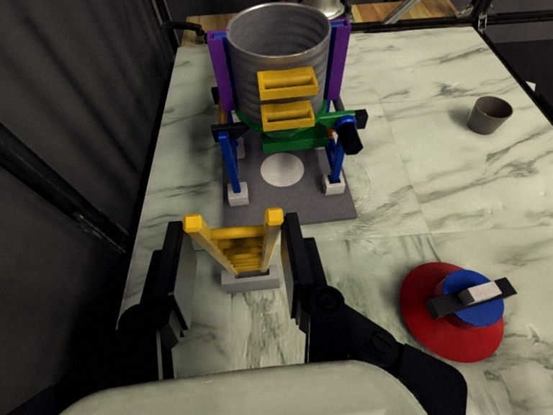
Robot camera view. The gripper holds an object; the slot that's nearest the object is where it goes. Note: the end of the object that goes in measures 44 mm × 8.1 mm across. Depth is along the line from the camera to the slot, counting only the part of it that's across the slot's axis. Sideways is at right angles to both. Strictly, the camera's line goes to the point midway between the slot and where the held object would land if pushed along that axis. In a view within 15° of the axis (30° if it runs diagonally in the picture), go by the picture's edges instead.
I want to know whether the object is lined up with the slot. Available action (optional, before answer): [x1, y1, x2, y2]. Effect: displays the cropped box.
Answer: [180, 170, 310, 300]
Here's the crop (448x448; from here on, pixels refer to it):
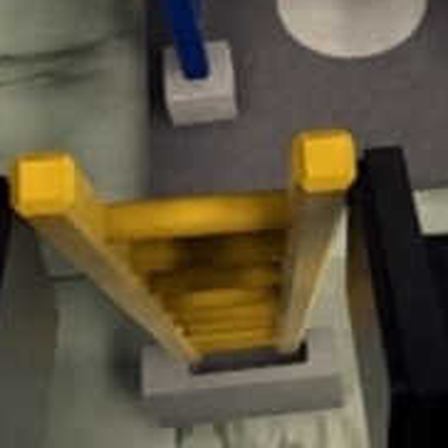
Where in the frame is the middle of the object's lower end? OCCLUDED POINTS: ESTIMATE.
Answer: (238,347)
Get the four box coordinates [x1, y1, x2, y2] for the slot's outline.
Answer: [187, 338, 308, 376]
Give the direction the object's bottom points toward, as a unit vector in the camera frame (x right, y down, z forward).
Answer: [-0.06, 0.30, 0.95]
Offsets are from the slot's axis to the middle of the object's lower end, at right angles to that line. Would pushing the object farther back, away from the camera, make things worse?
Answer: Yes
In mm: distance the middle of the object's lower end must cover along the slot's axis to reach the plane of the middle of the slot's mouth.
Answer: Unclear from this far: about 0 to 35 mm. A closer look would help.
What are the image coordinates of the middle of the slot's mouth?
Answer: (247,357)
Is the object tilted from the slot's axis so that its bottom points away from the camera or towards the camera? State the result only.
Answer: Away
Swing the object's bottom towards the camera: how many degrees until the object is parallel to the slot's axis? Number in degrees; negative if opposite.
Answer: 16
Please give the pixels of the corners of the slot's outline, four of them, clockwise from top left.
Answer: (187,351), (306,338), (308,362), (187,376)
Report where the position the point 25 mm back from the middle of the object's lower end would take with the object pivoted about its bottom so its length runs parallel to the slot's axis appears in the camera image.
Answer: (230,323)
